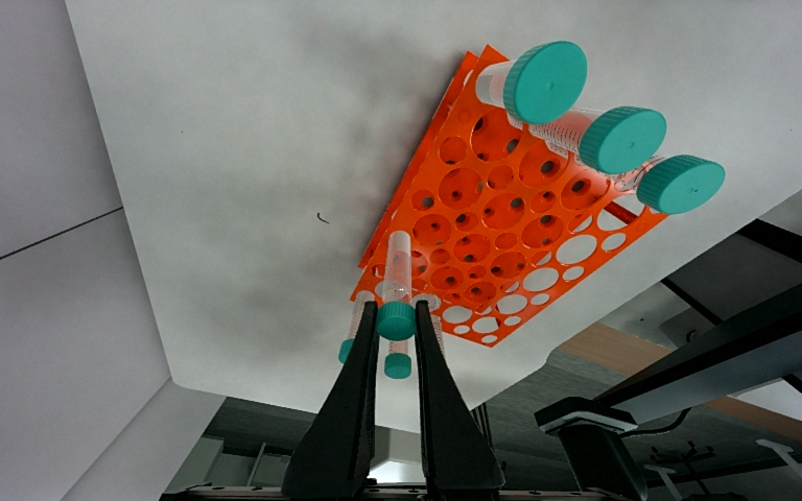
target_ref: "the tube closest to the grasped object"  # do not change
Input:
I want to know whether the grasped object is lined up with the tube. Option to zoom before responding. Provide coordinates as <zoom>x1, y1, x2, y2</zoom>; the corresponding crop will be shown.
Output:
<zoom>340, 250, 450, 360</zoom>
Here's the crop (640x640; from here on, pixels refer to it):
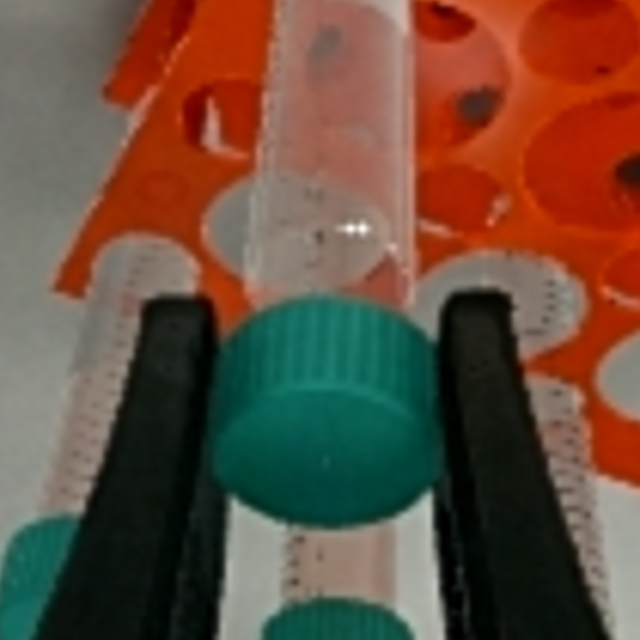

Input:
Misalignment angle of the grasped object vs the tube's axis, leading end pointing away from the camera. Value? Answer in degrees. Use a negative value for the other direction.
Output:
+1

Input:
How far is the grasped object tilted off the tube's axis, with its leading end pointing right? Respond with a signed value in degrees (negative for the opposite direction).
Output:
0

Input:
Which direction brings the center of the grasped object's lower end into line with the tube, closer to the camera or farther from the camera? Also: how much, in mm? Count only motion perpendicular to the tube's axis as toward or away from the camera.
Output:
5.6 mm closer

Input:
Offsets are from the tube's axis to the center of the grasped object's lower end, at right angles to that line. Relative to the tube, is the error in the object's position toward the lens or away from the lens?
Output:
Away from the lens
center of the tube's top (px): (329, 284)
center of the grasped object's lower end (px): (330, 369)
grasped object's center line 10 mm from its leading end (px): (325, 459)
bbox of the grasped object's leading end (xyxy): [217, 292, 442, 439]
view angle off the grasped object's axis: 51 degrees
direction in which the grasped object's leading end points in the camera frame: [0.03, -0.59, 0.81]
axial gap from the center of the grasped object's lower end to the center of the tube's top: 5.6 mm
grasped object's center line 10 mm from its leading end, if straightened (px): (325, 460)
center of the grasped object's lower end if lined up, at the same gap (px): (326, 330)
